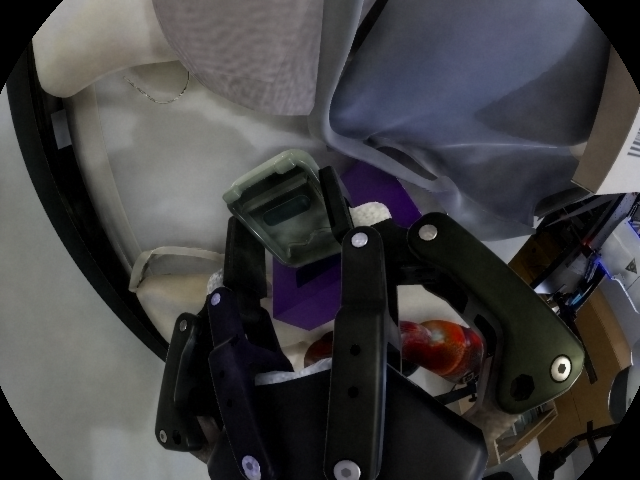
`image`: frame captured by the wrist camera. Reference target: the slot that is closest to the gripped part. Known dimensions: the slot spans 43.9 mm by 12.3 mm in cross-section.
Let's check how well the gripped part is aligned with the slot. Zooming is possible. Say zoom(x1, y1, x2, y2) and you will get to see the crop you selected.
zoom(140, 120, 400, 380)
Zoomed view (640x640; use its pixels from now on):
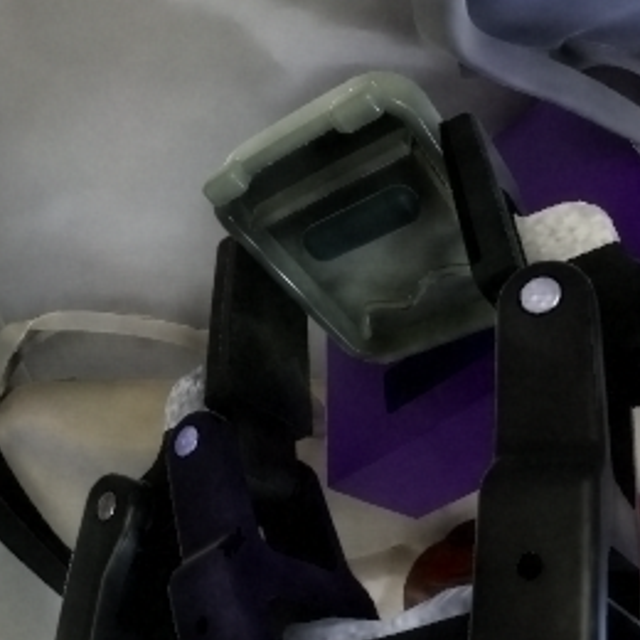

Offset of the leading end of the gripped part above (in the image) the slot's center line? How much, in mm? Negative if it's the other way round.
3

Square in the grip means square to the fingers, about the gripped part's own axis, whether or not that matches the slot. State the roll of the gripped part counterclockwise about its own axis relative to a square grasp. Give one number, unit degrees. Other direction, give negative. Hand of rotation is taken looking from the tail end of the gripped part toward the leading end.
-5

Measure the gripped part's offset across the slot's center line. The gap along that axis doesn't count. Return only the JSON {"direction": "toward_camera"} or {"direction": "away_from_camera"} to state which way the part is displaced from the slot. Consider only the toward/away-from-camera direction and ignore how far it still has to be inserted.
{"direction": "away_from_camera"}

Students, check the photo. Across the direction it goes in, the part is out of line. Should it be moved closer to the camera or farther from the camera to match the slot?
Closer

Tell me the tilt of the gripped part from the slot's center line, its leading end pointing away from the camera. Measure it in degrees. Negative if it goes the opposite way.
3

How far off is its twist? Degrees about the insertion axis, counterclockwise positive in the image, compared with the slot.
-5

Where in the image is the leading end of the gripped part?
[451, 325]

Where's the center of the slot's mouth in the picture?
[456, 348]

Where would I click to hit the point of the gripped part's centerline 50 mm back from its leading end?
[313, 148]

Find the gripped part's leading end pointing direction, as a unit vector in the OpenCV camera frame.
[0.48, 0.63, 0.61]

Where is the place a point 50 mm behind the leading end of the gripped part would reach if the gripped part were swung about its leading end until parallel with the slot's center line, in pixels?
[264, 195]

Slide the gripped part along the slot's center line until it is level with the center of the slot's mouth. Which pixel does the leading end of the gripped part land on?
[460, 331]

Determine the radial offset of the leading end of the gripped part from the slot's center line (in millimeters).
4 mm

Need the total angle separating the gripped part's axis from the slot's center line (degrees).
13 degrees
